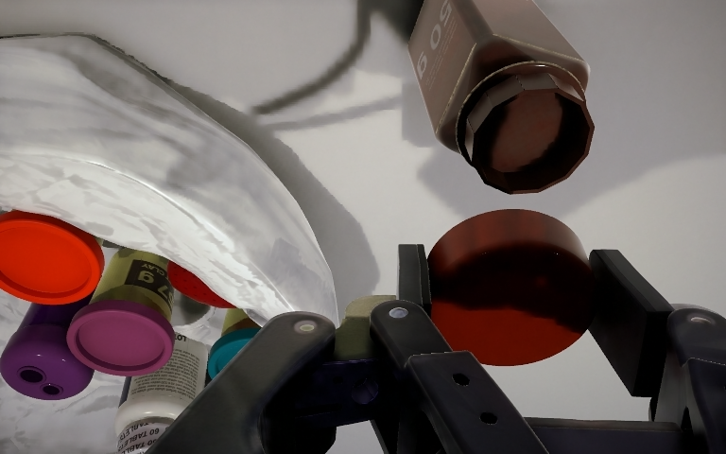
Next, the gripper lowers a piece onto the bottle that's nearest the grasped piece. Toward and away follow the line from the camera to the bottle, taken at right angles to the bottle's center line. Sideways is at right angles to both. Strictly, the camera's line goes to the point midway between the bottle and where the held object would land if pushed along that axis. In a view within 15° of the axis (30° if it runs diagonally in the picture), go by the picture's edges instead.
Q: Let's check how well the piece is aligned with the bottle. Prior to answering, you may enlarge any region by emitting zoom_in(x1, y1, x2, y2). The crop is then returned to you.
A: zoom_in(276, 0, 726, 450)
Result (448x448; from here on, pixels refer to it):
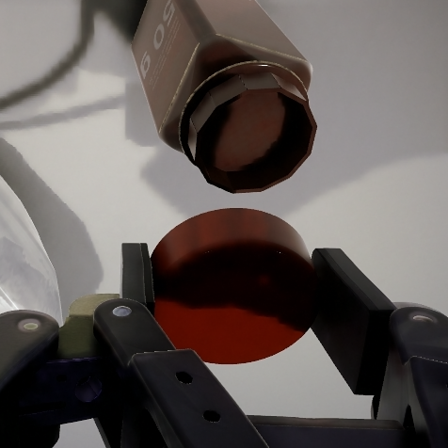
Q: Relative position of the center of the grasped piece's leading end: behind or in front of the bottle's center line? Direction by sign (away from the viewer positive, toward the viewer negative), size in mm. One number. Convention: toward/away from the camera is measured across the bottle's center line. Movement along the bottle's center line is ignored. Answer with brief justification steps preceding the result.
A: Leading end at (226, 273), bottle at (255, 144)
Gap along the axis ≈ 38.1 mm
Pushed straight on, it lands at (197, 192)
Its miss has a component of 20.1 px away from the viewer
Scale that way ≈ 2.5 px/mm
Offset = 20.1 / 2.5 = 8.0 mm
=> 8.0
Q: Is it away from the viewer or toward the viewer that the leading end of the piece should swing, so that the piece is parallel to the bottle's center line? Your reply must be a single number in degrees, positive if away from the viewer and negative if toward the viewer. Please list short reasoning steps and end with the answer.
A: Leading end at (226, 273)
10 mm back along its center line: (232, 297)
If it were straight, that would be at (236, 299)
The difference has a component of 3.0 px toward the viewer
At about 2.57 px/mm, that's 3.0 / 2.57 = 1.2 mm
Its rear end leans asin(1.2 / 10) = 7° that way, so its leading end points away from the viewer
=> -7
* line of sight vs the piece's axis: 41 degrees
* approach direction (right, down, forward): [-0.07, -0.63, 0.77]
